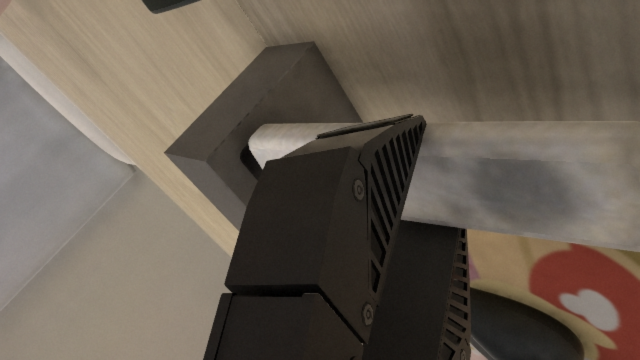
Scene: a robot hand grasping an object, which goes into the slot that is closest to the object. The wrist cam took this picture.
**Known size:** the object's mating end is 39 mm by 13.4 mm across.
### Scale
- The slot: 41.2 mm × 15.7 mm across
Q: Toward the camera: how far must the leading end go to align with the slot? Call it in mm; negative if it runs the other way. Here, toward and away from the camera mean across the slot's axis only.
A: -5.5
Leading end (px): x=270, y=163
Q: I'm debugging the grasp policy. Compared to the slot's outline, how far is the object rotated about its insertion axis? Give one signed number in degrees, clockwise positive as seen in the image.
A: 5.3°
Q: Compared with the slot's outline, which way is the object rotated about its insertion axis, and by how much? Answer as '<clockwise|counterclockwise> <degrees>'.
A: clockwise 5.3
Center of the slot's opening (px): x=274, y=175
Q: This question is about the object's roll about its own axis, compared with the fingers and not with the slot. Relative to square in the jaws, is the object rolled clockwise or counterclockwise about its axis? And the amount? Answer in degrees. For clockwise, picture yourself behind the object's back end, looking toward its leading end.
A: Clockwise, 4.7°
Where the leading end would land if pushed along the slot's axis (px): x=266, y=163
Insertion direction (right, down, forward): [-0.66, -0.13, 0.74]
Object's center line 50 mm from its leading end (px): x=360, y=170
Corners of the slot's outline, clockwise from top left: x=259, y=130, x=307, y=192, x=287, y=216, x=236, y=156
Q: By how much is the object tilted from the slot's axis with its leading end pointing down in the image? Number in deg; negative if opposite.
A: 4.5
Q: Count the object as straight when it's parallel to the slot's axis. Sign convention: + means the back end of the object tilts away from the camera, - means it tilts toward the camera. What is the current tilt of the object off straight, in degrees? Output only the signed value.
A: +6.3
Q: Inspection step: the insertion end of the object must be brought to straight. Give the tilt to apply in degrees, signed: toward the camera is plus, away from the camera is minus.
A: -6.3°
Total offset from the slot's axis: 7.2 mm
